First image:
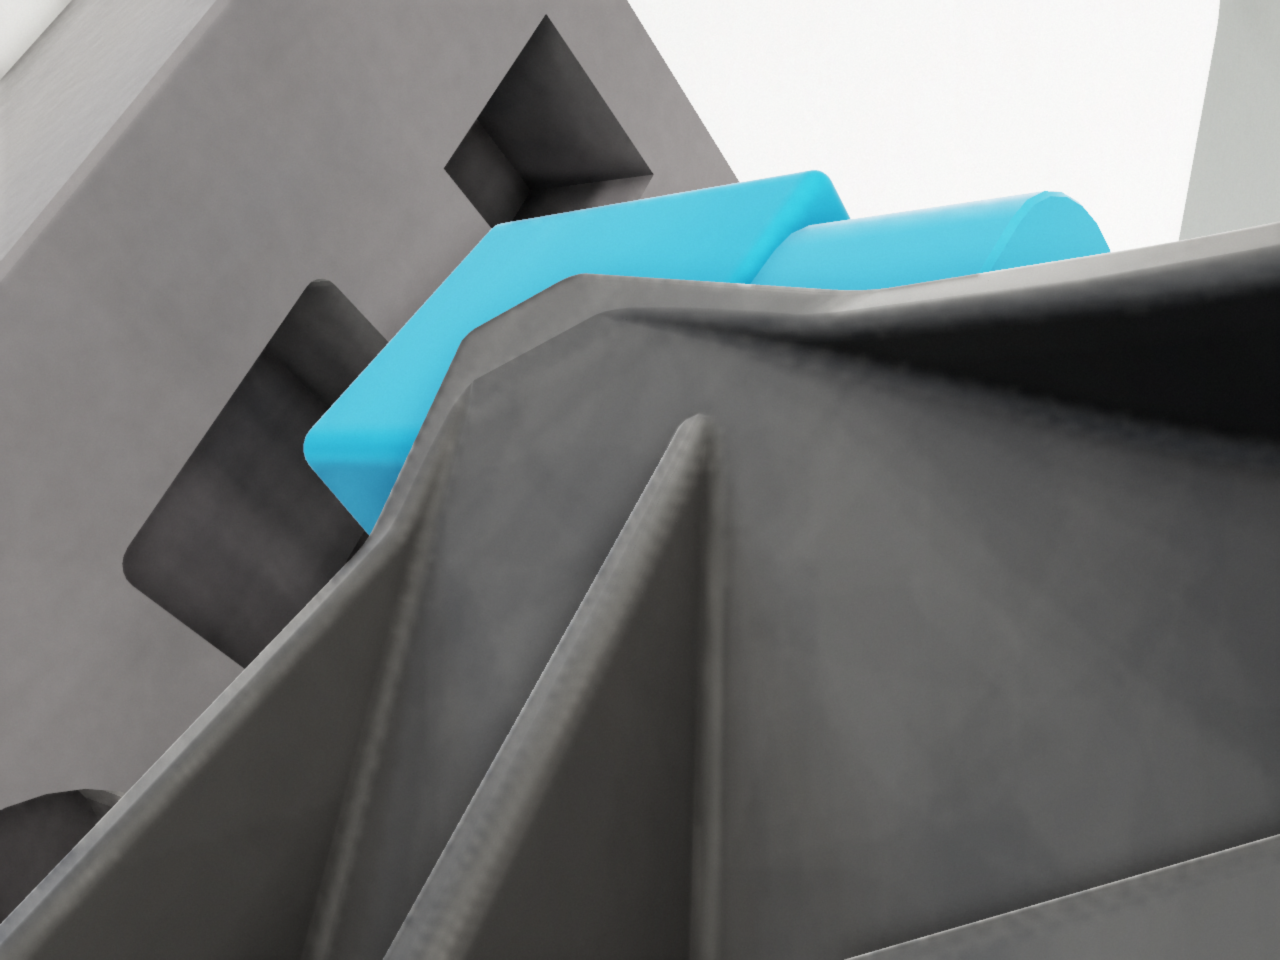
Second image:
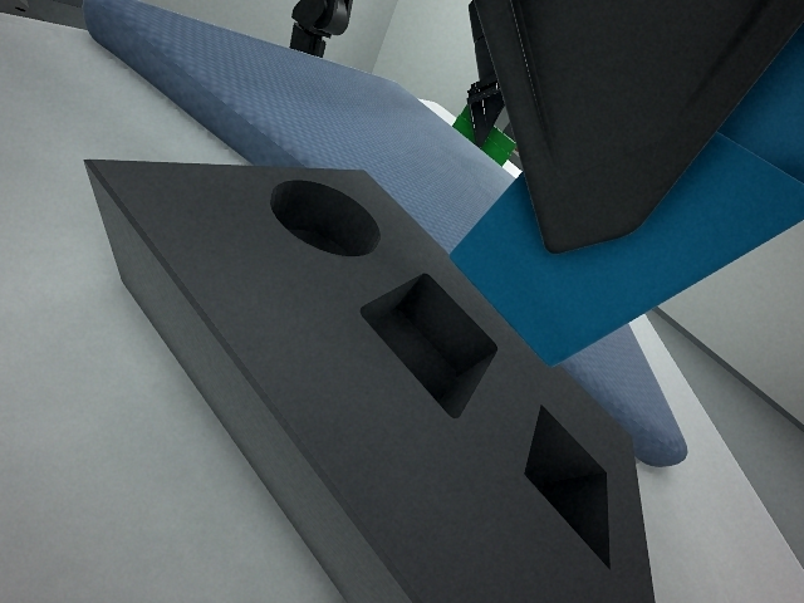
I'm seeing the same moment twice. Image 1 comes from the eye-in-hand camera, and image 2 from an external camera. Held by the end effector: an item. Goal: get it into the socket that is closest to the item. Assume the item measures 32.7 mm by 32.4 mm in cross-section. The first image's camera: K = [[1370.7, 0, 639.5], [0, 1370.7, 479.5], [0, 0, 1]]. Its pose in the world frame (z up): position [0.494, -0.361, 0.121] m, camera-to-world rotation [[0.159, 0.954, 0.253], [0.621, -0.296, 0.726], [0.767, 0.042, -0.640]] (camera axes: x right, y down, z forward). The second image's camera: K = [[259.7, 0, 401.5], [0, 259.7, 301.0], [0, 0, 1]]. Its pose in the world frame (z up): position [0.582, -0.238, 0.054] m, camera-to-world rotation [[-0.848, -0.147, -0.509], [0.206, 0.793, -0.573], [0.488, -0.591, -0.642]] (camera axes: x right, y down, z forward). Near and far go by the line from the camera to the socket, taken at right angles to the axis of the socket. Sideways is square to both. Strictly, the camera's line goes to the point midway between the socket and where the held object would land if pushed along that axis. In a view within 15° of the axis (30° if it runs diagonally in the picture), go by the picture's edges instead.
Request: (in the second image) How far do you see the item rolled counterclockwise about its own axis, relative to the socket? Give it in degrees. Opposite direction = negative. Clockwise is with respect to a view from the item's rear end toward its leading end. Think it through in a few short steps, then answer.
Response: Across its leading end, its midline runs from [473, 251] to [562, 344]
Matched to the socket, that would run from [470, 252] to [563, 341]
So it's rolled about 9° clockwise
So: -9

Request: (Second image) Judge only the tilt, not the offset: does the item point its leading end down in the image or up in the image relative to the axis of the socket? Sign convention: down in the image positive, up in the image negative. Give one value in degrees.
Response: 1

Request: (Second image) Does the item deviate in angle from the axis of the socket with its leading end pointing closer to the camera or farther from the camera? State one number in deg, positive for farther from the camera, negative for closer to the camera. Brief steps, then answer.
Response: Leading end at [515, 295]
50 mm back along its center line: [771, 82]
If it were straight, that would be at [793, 75]
The difference has a component of 16.6 px farther from the camera
At about 4.01 px/mm, that's 16.6 / 4.01 = 4.1 mm
Its rear end leans asin(4.1 / 50) = 5° that way, so its leading end points closer to the camera
So: -5

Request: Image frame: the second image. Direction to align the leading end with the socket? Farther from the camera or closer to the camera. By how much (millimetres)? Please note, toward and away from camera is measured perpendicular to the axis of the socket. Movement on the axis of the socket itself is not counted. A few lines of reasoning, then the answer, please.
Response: The second image: leading end at [515, 295], socket at [437, 331]
The first image: leading end at [501, 453], socket at [344, 520]
Let g be the gap along the axis, d the offset away from the second image's camera, and s the offset downward in the second image
s ≈ 6.1 mm
In the second image it looks 21.3 mm out along the axis: 0.77 g + 0.63 d - 0.03 s = 21.3
In the first image it looks 14.0 mm out along the axis: 0.62 g - 0.65 d + 0.45 s = 14.0
Solving: g = 23.6 mm, d = 5.2 mm
So: closer, 5.2 mm
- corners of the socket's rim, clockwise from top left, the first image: [319, 268], [520, 483], [368, 760], [111, 570]
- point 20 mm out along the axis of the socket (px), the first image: [472, 533]
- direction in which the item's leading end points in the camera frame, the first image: [-0.72, 0.00, 0.70]
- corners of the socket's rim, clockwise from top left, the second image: [356, 309], [426, 271], [499, 347], [455, 423]
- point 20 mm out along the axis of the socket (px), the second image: [482, 291]
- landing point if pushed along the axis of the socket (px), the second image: [458, 339]
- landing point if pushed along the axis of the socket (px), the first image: [347, 447]

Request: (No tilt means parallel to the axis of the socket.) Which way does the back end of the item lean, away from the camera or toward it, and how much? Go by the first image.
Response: Toward the camera, 4 degrees.

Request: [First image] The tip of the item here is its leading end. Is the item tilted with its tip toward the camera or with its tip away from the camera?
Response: It's tilted 4° with its tip away from the camera.
